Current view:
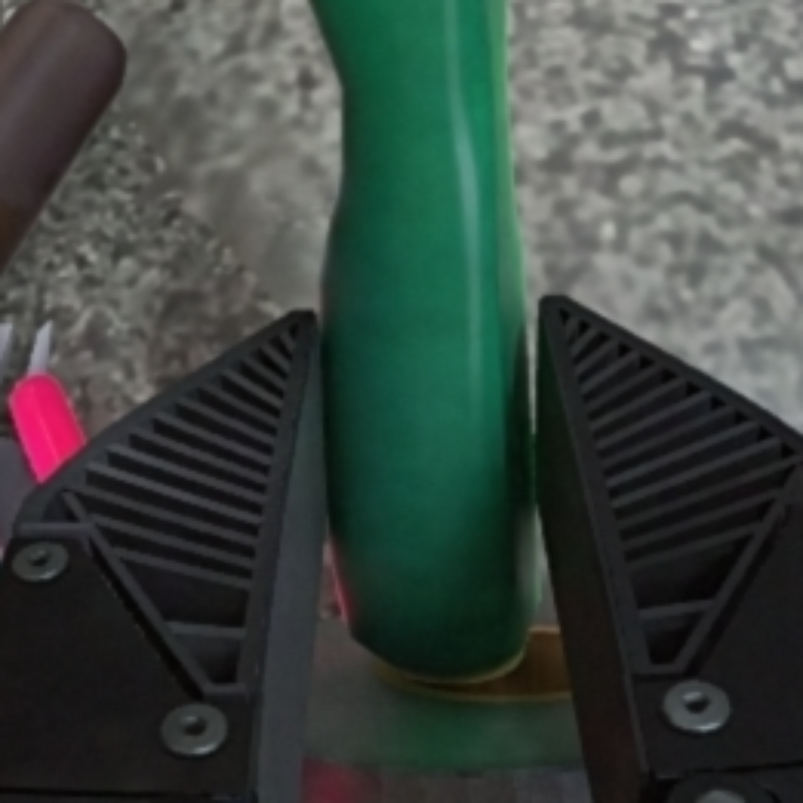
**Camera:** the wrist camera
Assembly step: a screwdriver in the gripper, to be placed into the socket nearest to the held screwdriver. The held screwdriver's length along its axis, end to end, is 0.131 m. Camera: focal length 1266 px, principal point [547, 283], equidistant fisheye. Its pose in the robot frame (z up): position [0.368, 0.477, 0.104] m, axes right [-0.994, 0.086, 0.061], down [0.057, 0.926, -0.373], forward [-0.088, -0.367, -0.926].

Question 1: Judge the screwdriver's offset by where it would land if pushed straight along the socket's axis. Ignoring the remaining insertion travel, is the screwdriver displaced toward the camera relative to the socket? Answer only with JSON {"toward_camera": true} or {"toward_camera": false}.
{"toward_camera": true}

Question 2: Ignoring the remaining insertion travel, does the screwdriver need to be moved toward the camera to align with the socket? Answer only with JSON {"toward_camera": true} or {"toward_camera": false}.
{"toward_camera": false}

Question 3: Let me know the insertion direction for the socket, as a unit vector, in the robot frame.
[0.00, 0.92, -0.39]

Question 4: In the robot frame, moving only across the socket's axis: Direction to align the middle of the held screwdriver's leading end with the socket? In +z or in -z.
-z

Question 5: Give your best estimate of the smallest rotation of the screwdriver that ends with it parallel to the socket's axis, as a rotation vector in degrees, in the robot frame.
[13, 0, 0]

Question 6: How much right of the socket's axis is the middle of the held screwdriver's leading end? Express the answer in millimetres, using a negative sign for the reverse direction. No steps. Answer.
-7.1

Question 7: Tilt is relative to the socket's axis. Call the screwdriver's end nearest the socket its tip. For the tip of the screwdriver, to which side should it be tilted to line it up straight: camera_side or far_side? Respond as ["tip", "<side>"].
["tip", "camera_side"]

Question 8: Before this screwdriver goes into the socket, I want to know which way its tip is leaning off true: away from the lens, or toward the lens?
Away from the lens

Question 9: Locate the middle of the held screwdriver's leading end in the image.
[454, 662]

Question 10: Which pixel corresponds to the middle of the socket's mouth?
[509, 661]

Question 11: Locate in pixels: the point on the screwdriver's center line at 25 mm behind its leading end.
[440, 481]

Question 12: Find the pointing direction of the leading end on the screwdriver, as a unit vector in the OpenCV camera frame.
[0.04, 0.97, 0.25]

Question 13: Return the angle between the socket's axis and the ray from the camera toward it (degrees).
72

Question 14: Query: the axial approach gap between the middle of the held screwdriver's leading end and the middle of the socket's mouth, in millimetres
1.8

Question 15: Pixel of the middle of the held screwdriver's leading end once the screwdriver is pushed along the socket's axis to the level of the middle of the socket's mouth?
[455, 675]

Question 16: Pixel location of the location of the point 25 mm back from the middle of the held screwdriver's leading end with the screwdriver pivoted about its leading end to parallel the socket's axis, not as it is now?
[440, 467]

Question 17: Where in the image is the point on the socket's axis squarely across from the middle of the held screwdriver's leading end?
[509, 648]
